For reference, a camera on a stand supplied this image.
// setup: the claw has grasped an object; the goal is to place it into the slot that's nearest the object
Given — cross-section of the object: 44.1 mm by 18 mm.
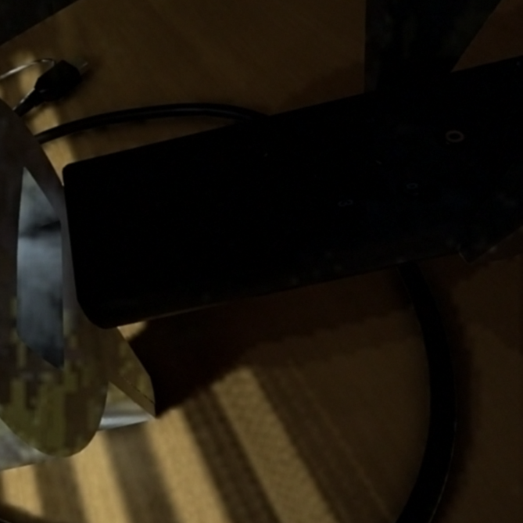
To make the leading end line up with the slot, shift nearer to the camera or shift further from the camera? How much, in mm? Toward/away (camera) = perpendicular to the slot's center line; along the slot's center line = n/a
Nearer, 16.9 mm
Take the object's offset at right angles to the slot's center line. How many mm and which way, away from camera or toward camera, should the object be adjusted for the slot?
16.9 mm toward the camera.
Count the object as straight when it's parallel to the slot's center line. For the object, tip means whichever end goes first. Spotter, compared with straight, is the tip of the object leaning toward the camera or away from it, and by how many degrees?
Toward the camera, 8.9°
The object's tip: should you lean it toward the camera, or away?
away
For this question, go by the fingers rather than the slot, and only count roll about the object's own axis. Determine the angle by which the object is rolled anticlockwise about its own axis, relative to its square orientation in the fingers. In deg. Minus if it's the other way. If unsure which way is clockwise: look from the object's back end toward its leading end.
4.6
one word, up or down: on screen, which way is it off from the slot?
up
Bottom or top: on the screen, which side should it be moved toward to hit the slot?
bottom
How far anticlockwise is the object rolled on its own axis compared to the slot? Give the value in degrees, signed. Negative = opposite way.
4.8
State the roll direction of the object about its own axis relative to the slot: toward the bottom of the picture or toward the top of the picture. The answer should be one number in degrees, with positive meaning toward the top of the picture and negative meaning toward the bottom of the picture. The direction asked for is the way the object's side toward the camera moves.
-4.8
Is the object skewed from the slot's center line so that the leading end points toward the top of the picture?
Yes
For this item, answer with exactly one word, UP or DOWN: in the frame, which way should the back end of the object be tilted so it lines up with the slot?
UP
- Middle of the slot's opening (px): (42, 264)
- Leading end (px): (76, 247)
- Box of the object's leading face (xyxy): [61, 168, 91, 326]
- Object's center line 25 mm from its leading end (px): (171, 225)
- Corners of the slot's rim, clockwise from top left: (21, 161), (60, 217), (64, 377), (13, 333)
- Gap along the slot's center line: 3.7 mm
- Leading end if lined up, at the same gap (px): (56, 259)
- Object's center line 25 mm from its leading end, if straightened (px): (169, 217)
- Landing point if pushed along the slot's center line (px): (63, 251)
